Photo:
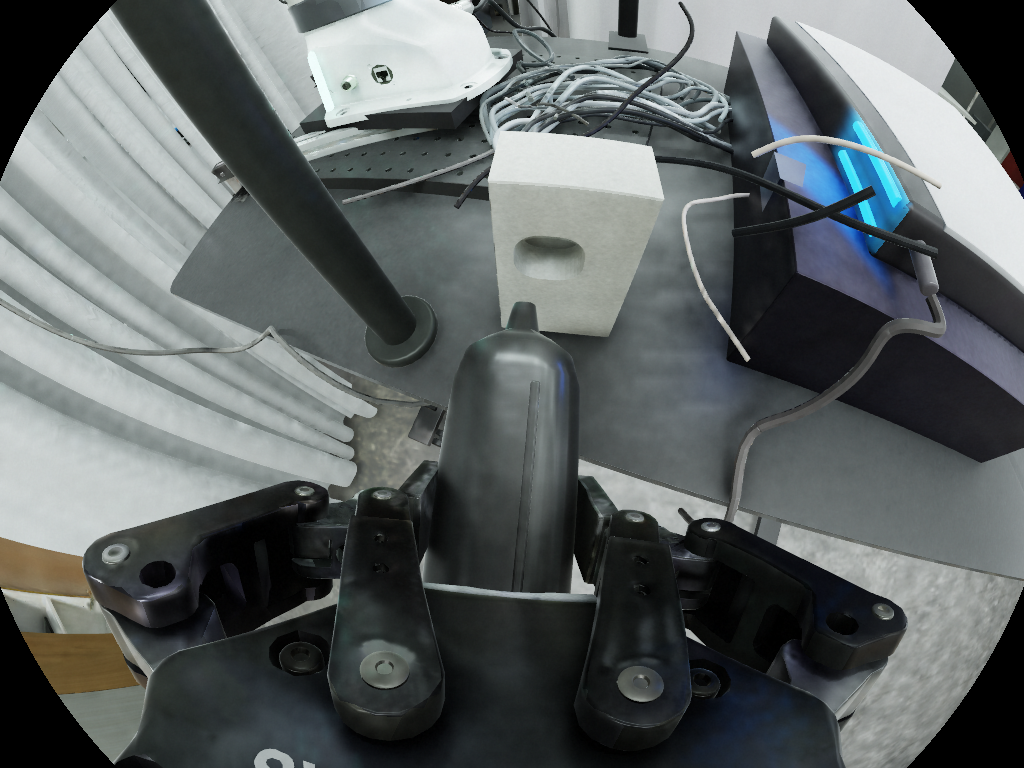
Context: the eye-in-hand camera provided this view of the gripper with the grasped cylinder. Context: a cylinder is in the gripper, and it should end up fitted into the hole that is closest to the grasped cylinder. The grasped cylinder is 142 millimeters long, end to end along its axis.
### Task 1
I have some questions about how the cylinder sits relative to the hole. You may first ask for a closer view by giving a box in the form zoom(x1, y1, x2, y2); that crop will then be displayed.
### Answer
zoom(280, 130, 770, 620)
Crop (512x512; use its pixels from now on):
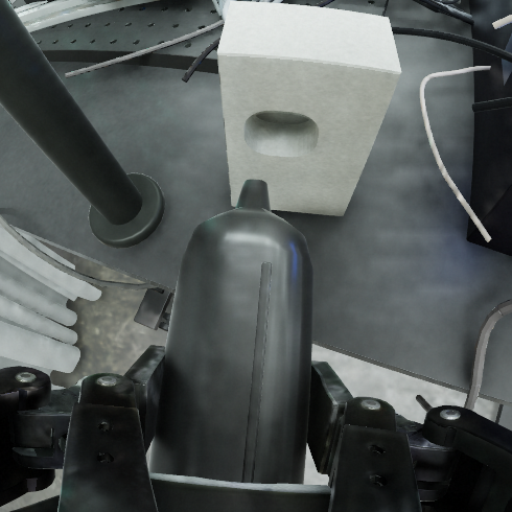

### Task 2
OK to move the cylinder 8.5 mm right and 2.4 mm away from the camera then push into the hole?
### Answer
No. Swing the cylinder's rear end 3° away from the camera, pivoting on its leading end. Then make that move, and slide it straight in.
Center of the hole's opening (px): [281, 135]
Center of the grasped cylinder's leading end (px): [255, 185]
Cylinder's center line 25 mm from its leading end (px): [250, 242]
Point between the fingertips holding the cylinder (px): [235, 380]
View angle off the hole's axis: 50°
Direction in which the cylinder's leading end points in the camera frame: [0.09, -0.91, 0.39]
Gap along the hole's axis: 29.0 mm
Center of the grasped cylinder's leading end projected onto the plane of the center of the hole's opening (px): [261, 129]
